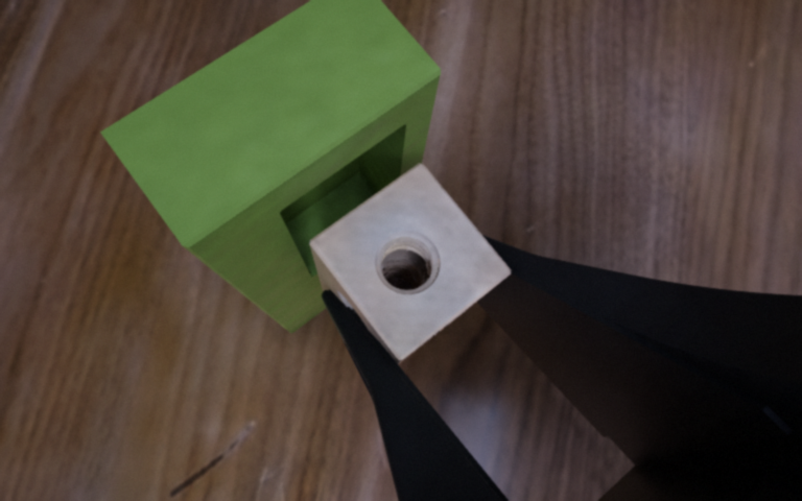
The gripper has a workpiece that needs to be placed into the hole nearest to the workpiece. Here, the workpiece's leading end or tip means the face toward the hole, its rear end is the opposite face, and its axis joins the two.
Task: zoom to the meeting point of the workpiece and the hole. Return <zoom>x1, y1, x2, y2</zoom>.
<zoom>140, 70, 500, 430</zoom>
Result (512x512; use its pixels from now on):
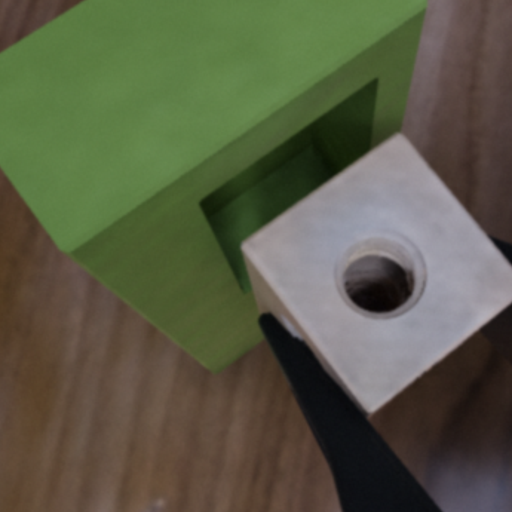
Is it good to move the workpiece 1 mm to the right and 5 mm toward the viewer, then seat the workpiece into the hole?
Yes. It's already straight, so go ahead.
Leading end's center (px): (318, 240)
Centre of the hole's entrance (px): (299, 206)
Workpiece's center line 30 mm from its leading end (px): (422, 373)
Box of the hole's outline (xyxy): [197, 75, 379, 295]
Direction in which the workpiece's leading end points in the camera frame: [-0.62, -0.77, 0.15]
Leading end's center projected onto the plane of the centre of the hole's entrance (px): (298, 216)
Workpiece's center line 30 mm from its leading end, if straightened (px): (422, 373)
